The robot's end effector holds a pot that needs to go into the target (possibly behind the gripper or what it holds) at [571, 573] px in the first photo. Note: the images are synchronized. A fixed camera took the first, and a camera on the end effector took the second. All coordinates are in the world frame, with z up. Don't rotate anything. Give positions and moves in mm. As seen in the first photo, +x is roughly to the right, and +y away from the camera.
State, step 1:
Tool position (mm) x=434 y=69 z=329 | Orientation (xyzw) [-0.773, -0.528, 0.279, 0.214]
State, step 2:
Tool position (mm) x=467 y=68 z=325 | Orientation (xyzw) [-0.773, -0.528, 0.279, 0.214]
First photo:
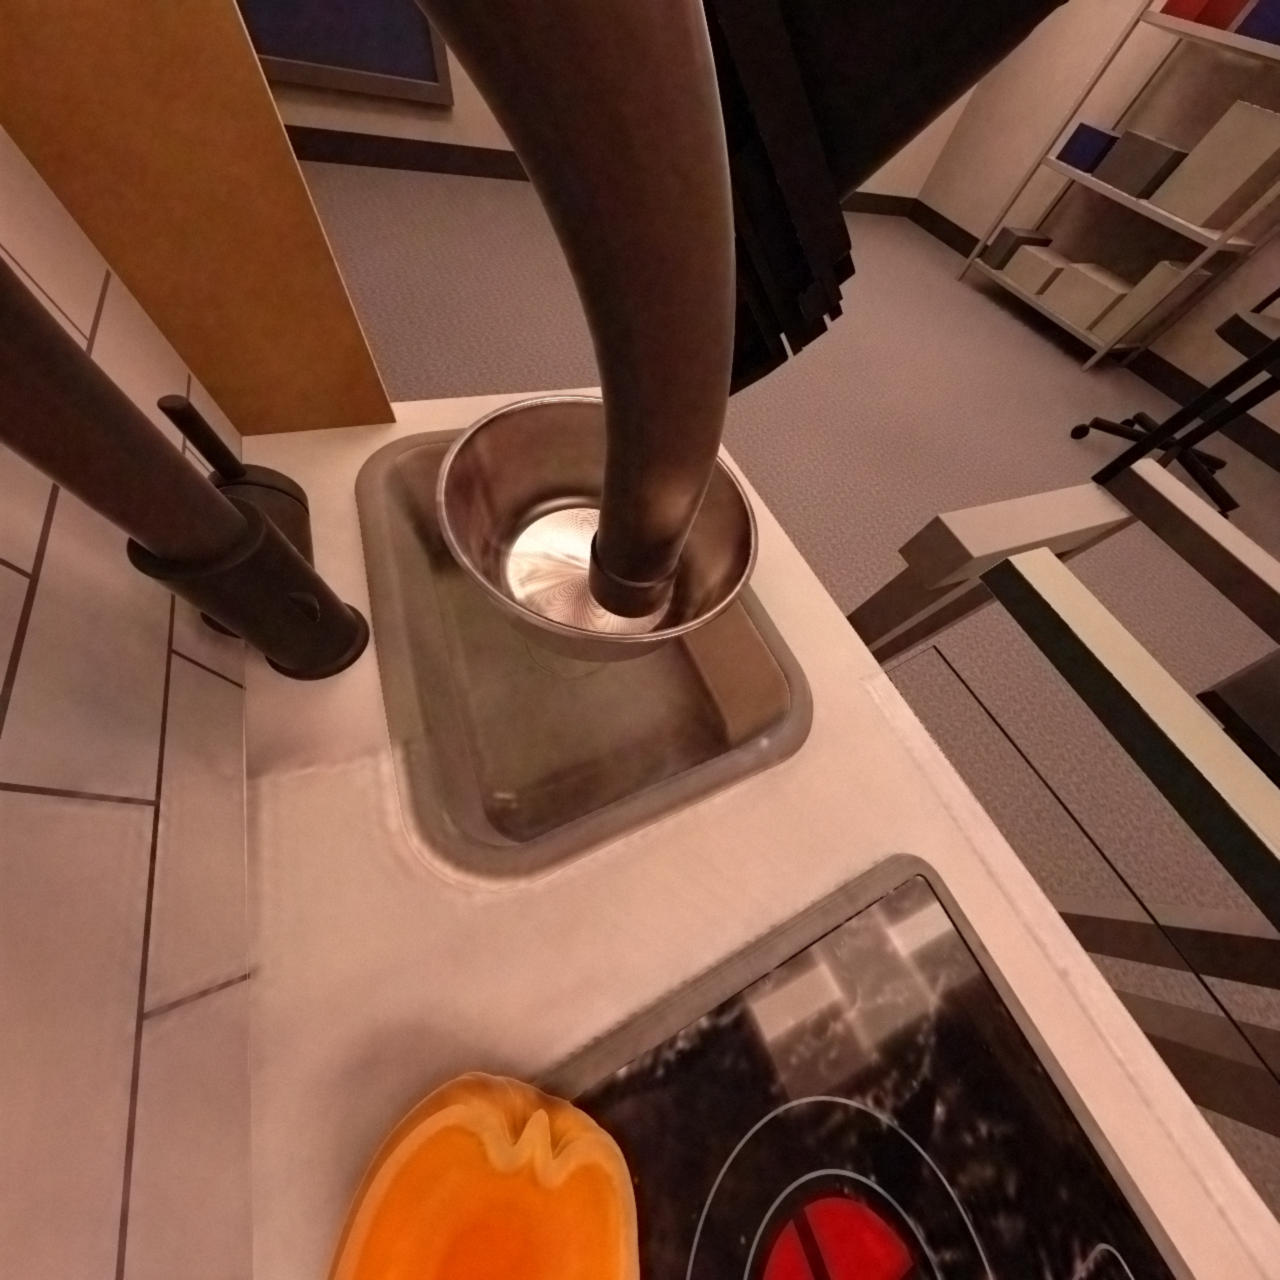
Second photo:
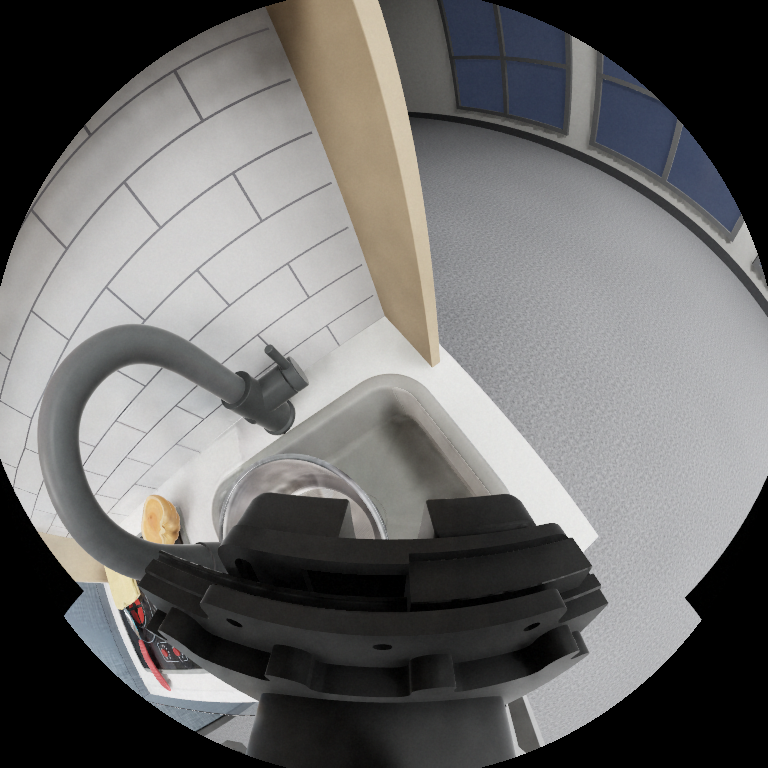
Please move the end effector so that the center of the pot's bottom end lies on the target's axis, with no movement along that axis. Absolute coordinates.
x=456 y=74 z=325
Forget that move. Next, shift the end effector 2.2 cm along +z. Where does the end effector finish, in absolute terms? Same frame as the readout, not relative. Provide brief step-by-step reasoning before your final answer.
Now at x=467 y=68 z=325
Move by x=0 y=0 z=22
x: 467 + 0 = 467
y: 68 + 0 = 68
z: 325 + 22 = 347
=> x=467 y=68 z=347
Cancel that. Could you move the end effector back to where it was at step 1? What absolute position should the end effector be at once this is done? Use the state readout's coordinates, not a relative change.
x=434 y=69 z=329
